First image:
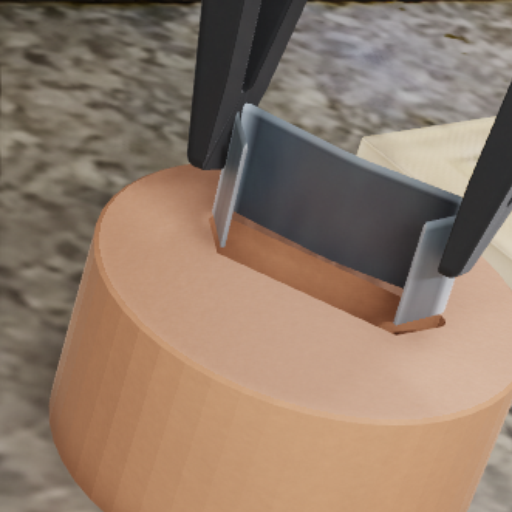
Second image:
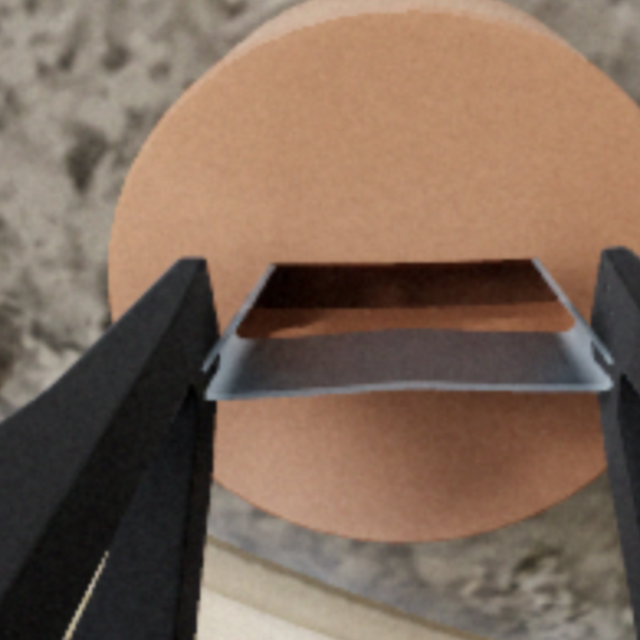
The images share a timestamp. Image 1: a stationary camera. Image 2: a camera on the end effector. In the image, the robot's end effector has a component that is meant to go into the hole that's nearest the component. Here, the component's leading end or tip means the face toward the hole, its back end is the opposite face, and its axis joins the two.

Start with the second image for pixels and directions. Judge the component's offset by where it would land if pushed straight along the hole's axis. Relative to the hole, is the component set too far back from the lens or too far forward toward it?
Too far forward toward the lens, 1.8 mm.

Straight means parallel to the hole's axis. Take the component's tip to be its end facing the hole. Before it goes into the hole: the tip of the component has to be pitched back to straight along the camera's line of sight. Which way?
Toward the lens
